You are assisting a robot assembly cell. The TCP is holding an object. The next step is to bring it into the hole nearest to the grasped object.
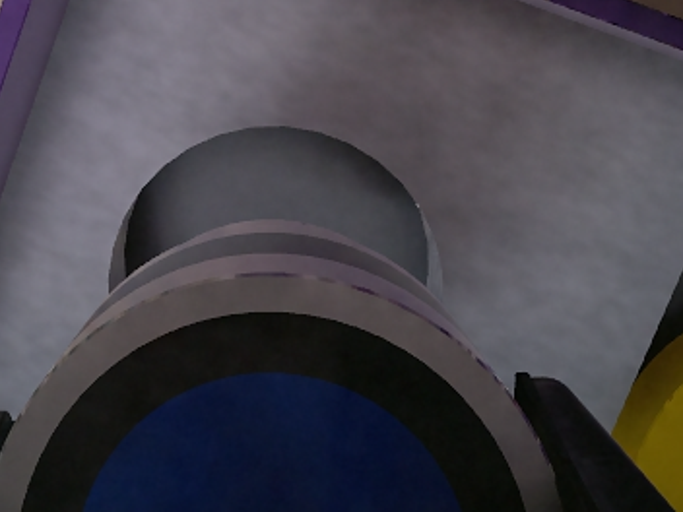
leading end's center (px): [271, 392]
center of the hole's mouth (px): [274, 291]
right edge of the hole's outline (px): [443, 298]
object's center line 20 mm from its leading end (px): [271, 451]
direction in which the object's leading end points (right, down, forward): [0.04, 0.03, 1.00]
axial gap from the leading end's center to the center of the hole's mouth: 27.4 mm
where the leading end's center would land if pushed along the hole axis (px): [273, 316]

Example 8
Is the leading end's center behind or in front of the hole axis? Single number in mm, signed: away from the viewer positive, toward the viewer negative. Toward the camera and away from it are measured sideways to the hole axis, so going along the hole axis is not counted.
4.5

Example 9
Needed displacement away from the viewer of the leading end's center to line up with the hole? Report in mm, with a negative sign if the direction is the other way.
-4.5

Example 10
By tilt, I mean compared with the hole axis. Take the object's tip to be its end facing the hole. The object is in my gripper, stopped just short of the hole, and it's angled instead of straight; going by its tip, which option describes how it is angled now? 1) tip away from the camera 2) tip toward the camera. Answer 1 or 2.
1

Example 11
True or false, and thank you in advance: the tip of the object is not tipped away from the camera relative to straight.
False
